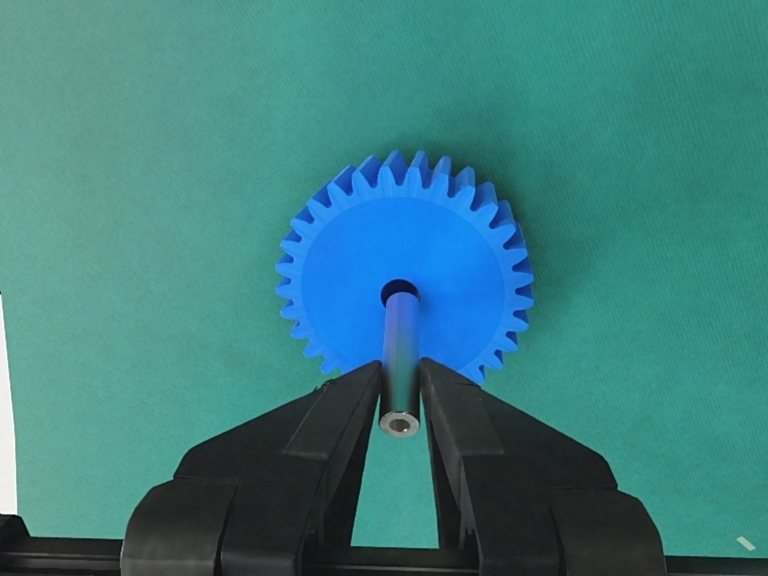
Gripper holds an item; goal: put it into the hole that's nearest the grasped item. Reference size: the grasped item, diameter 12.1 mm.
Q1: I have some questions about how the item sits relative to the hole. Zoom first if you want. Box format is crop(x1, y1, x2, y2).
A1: crop(340, 260, 480, 400)
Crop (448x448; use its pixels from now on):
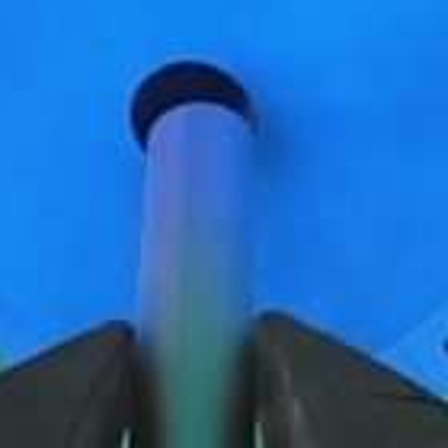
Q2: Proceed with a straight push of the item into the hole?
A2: Not yet. Swing the item's rear end 8° to the left and 13° nearer to the camera, pivoting on its leading end. Shift the item 0.2 cm to the left. Then push it straight in.
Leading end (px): [201, 141]
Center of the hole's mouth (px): [192, 118]
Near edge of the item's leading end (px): [213, 101]
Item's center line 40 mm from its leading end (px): [193, 413]
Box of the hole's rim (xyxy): [133, 64, 251, 171]
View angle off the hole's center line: 27°
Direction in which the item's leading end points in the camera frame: [0.05, -0.62, 0.78]
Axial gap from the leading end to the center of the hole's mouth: 0.5 cm
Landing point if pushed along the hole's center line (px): [206, 122]
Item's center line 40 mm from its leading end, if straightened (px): [153, 333]
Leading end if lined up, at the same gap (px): [187, 137]
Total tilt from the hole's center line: 15°
